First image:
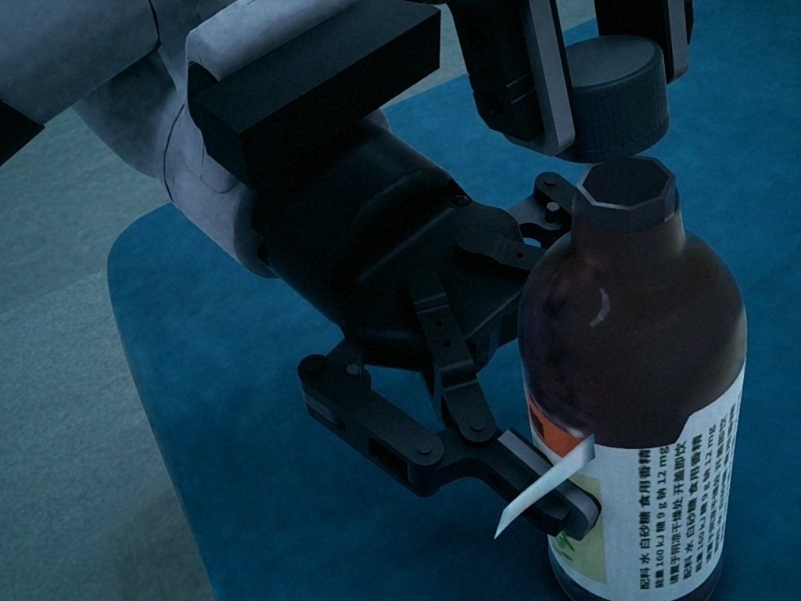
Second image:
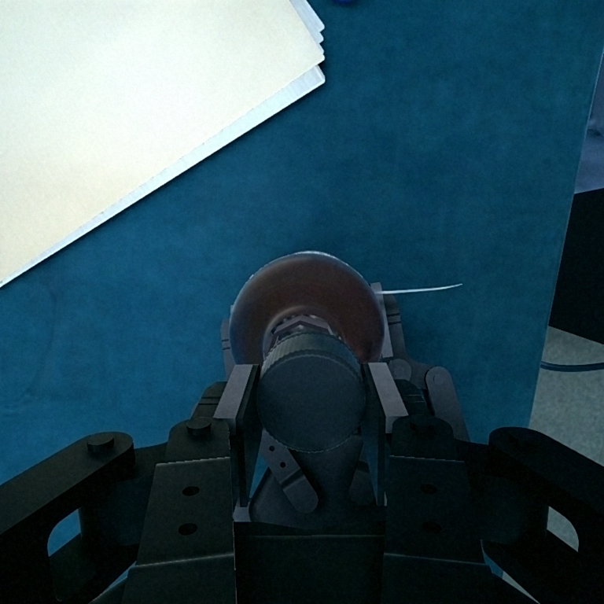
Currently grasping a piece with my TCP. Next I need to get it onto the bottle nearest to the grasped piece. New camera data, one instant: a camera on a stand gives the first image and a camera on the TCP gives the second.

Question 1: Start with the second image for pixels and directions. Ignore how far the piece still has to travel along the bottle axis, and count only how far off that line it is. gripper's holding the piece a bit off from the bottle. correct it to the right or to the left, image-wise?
to the left
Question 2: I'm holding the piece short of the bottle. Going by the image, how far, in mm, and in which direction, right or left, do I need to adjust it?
2.6 mm, left
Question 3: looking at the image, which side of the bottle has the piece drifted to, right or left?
right
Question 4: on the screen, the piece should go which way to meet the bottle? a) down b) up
b
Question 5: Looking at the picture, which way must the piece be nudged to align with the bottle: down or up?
Up
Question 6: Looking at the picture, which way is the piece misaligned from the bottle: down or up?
Down
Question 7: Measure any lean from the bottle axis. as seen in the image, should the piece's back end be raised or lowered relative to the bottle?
it should be raised.
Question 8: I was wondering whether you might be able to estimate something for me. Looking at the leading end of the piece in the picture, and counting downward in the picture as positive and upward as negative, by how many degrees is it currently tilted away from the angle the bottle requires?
-7°
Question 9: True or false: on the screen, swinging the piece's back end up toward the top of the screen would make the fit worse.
False
